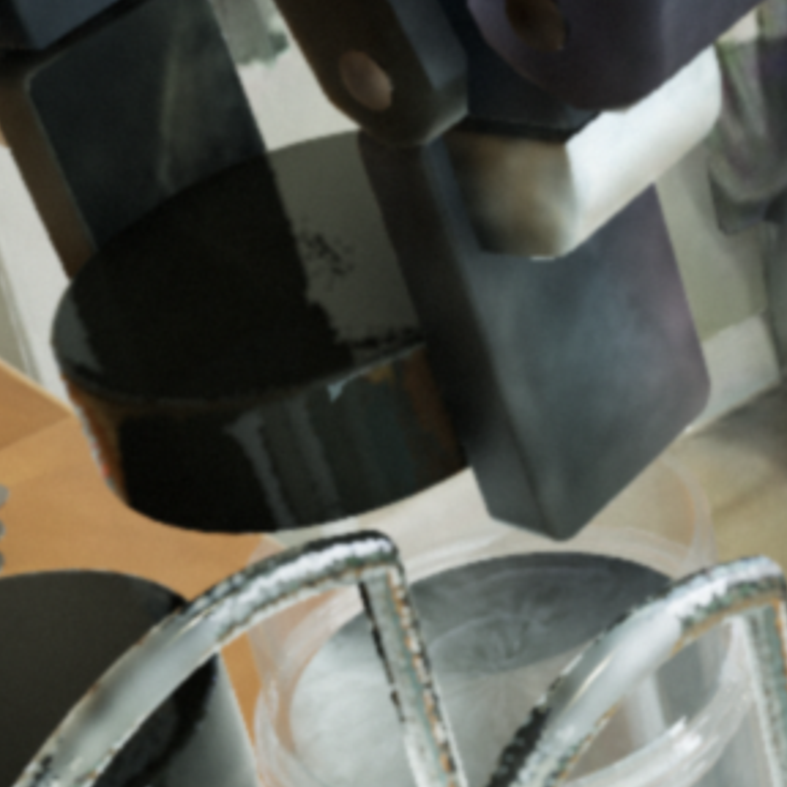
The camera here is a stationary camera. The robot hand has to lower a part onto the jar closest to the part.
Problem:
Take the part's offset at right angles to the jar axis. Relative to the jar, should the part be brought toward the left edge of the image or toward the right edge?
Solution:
It should be brought toward the right edge.
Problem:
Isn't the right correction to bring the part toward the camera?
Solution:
Yes
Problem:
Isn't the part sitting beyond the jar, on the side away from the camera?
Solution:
Yes
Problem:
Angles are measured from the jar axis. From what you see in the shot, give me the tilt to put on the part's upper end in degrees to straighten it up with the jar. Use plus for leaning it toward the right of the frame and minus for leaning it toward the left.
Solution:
4°
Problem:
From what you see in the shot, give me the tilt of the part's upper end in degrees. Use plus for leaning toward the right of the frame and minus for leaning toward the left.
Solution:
-4°
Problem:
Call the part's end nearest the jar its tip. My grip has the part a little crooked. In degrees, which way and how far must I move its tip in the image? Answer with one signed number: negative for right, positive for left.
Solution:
4°
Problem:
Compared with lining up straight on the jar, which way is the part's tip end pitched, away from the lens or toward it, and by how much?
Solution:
Away from the lens, 5°
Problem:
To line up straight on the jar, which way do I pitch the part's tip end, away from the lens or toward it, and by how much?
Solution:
Toward the lens, 5°
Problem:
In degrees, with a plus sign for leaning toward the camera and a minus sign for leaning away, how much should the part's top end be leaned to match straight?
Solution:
-5°
